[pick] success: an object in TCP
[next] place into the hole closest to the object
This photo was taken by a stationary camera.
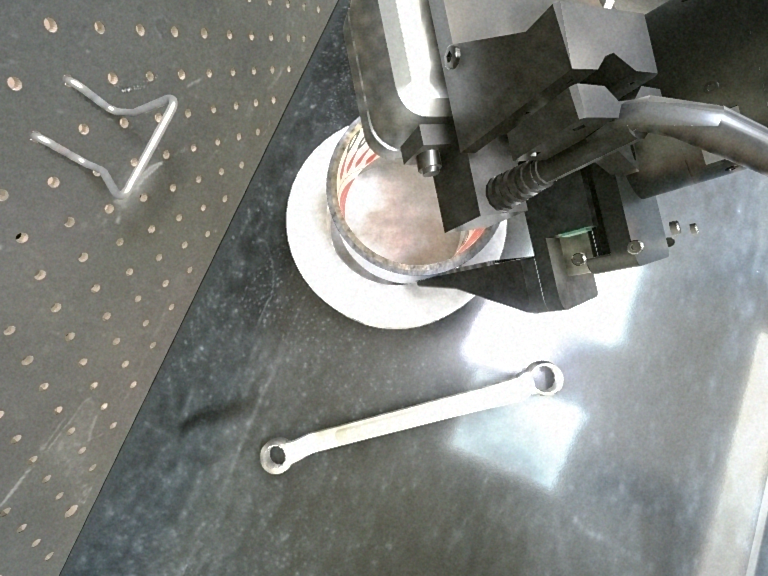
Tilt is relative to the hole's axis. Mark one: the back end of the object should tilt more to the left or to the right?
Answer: left
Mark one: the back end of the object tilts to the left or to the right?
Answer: right
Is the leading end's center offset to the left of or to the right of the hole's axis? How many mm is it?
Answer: right, 6.6 mm
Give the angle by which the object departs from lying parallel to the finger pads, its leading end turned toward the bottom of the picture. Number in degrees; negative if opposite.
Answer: 0
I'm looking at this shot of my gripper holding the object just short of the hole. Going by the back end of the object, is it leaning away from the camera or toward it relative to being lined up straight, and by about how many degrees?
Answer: Toward the camera, 5°
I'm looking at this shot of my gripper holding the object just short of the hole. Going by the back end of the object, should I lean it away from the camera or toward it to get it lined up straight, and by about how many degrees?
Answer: Away from the camera, 5°
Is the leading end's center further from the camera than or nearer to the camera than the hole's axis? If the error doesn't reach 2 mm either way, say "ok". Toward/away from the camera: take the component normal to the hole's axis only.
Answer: ok
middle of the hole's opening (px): (396, 215)
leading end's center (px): (407, 212)
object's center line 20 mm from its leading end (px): (411, 202)
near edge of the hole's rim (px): (388, 284)
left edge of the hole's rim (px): (326, 208)
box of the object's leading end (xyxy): [336, 143, 478, 283]
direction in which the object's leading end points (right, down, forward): [-0.03, 0.06, 1.00]
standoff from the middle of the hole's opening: 5.4 mm
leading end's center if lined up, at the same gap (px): (396, 212)
